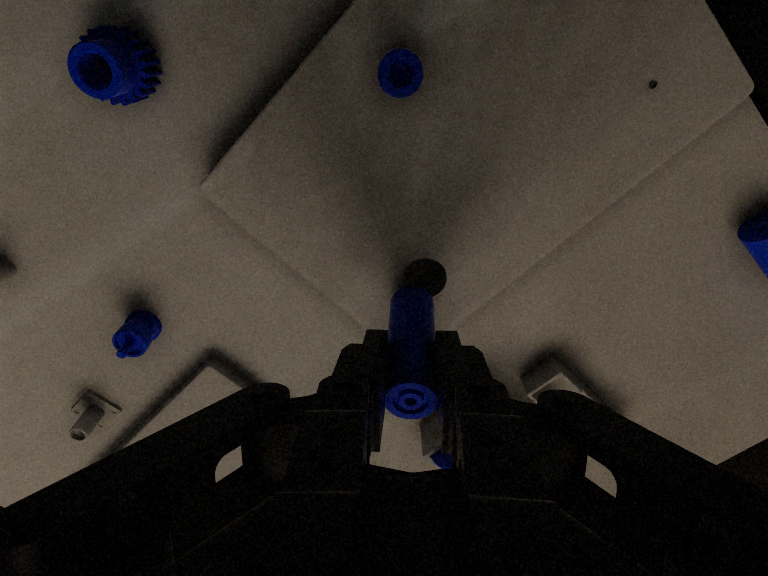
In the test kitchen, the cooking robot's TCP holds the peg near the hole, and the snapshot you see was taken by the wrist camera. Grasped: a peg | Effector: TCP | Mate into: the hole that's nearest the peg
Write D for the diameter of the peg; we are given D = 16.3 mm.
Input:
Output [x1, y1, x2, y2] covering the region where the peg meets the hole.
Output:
[330, 210, 550, 430]
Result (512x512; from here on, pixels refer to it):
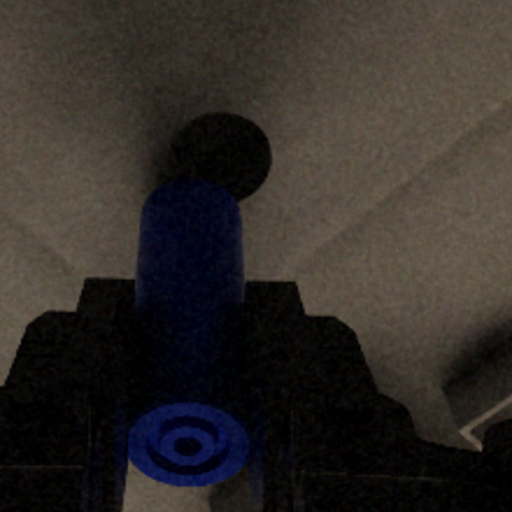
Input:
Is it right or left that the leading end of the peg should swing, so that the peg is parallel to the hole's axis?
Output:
left
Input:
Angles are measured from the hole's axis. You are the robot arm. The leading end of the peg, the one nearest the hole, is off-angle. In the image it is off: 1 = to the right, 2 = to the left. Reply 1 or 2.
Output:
1
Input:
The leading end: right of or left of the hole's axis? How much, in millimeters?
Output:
5.6 mm left
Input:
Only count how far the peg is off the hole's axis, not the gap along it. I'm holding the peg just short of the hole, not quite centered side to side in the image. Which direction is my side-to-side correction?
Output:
Rightward.
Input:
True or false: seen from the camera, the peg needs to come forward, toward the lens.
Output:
True
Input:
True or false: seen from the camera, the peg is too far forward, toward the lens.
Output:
False
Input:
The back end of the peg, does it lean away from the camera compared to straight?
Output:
Yes
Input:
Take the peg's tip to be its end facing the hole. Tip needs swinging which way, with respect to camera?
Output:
Away from the camera.
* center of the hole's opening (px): x=219, y=160
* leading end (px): x=190, y=217
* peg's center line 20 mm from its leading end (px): x=189, y=298
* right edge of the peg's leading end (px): x=241, y=214
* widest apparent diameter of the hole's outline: 105 px
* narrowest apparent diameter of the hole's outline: 91 px
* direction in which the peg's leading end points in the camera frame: [0.05, -0.56, 0.82]
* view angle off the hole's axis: 28°
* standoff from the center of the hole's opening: 5.2 mm
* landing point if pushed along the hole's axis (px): x=189, y=201
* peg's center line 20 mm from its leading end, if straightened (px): x=197, y=288
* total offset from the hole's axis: 9.0 mm
